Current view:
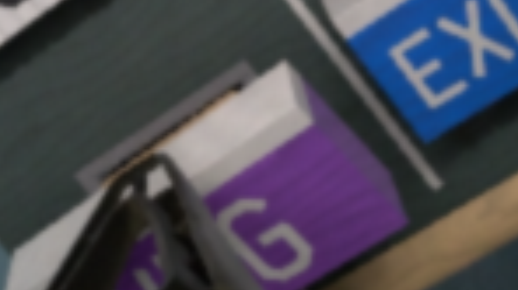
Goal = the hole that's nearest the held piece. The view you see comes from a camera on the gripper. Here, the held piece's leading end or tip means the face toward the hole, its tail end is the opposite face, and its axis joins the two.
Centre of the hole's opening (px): [192, 162]
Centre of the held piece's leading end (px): [191, 155]
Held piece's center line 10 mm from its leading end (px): [193, 182]
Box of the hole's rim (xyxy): [96, 81, 292, 239]
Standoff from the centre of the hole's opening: 2.6 mm
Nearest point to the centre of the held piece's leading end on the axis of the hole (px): [193, 168]
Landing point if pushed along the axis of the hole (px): [191, 150]

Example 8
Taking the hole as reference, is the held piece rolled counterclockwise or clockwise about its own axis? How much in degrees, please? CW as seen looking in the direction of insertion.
Counterclockwise, 3°

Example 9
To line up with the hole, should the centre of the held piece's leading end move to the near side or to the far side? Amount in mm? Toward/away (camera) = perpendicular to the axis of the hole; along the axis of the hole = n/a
Far side, 3.3 mm

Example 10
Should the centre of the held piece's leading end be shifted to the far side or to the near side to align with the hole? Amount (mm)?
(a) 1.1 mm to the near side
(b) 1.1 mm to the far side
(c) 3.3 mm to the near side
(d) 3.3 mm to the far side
d

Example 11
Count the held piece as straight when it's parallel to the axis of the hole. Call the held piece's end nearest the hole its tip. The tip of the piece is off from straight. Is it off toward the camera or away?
toward
